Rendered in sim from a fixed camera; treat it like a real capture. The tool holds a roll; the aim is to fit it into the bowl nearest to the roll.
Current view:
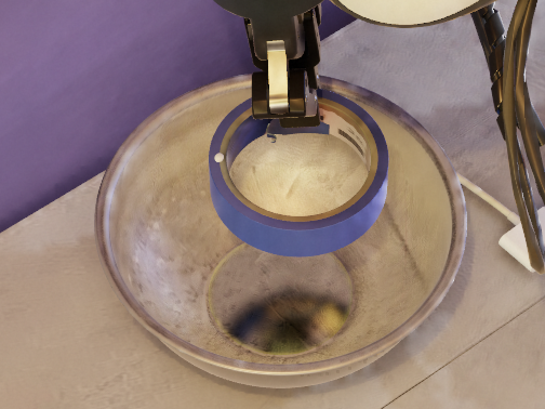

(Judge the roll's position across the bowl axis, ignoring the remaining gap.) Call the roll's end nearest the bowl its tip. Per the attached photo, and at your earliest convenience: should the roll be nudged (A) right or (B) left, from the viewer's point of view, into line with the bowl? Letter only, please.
B

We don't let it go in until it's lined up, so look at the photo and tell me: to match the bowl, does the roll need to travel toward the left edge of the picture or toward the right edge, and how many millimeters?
Toward the left edge, 9.2 mm

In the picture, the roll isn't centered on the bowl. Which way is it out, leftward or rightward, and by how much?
Rightward, 9.2 mm

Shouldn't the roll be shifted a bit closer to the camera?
Yes
